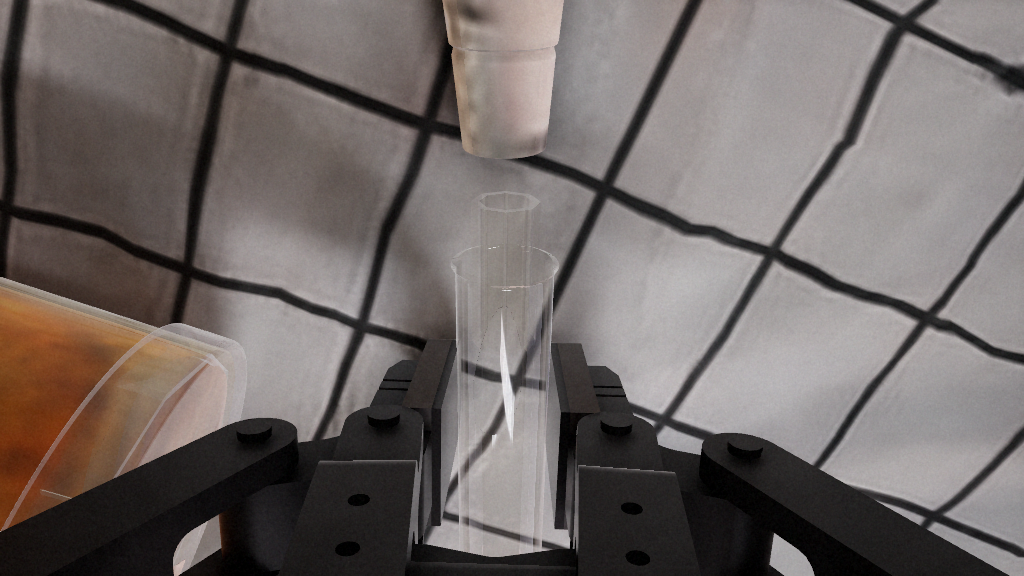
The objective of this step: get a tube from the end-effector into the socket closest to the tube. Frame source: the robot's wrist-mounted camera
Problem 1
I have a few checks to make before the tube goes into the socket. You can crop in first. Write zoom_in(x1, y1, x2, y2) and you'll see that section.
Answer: zoom_in(330, 120, 640, 430)
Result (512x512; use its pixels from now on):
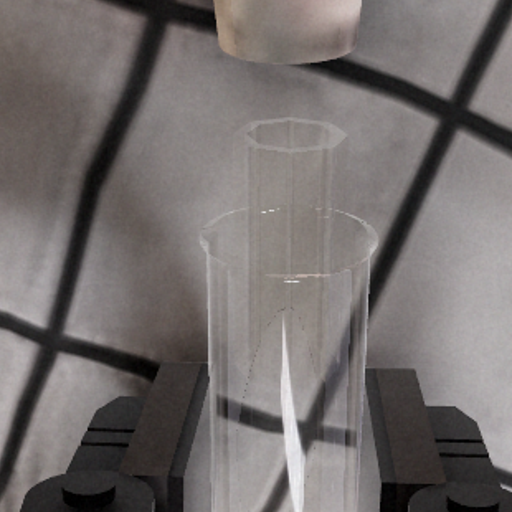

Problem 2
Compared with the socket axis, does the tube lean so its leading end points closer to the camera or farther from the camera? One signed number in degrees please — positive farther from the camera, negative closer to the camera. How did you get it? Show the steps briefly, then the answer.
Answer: Leading end at (290, 134)
30 mm back along its center line: (287, 368)
If it were straight, that would be at (292, 365)
The difference has a component of 2.8 px closer to the camera
At about 4.08 px/mm, that's 2.8 / 4.08 = 0.7 mm
Its back end leans asin(0.7 / 30) = 1° that way, so its leading end points farther from the camera
Answer: 1

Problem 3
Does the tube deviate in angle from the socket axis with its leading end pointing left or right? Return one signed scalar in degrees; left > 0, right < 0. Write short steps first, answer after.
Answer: Leading end at (290, 134)
30 mm back along its center line: (287, 368)
If it were straight, that would be at (292, 365)
The difference has a component of 5.5 px left
At about 8.11 px/mm, that's 5.5 / 8.11 = 0.7 mm
Its back end leans asin(0.7 / 30) = 1° that way, so its leading end points right
Answer: -1

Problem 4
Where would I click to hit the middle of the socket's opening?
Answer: (287, 46)

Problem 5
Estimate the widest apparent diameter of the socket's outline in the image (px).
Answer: 123 px

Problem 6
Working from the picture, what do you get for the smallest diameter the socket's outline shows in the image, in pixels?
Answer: 32 px

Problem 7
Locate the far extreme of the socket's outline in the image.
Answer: (287, 30)

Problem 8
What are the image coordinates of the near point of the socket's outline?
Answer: (287, 63)

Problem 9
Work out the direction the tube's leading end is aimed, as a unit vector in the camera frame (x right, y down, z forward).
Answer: [0.02, -0.91, -0.42]

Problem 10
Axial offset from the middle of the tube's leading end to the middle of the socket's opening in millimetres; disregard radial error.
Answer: 10.5 mm

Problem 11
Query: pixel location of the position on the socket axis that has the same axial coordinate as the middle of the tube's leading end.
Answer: (288, 138)

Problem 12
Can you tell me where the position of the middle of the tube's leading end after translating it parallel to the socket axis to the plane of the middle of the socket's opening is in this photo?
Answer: (290, 42)

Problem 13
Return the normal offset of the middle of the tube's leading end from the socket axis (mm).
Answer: 1.6 mm

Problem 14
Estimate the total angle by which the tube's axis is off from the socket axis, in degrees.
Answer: 2 deg
